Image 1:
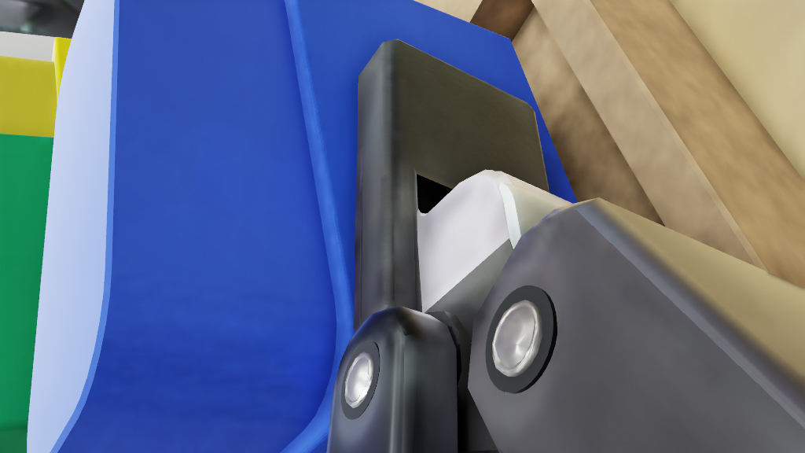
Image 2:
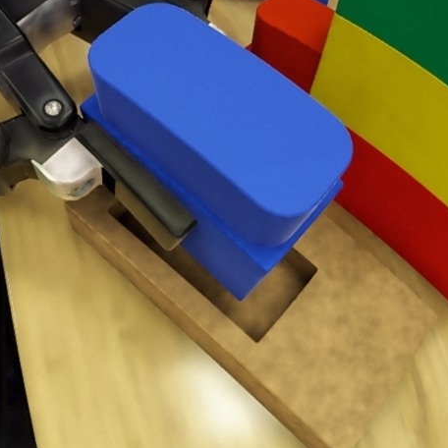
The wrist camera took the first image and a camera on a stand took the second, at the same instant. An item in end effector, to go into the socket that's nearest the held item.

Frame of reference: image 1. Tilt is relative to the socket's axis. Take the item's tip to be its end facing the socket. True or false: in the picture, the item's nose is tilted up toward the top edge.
False

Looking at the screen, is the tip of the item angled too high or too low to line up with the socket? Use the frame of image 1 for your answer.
Too low

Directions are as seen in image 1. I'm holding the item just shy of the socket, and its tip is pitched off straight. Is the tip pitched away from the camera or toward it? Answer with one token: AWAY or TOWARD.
AWAY

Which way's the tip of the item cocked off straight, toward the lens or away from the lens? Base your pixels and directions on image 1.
Away

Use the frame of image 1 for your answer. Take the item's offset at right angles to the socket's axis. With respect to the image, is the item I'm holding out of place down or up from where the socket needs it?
down

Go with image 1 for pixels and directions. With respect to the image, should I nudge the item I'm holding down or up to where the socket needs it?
up

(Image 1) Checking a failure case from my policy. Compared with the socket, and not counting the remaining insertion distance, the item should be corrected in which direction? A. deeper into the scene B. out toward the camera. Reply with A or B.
A
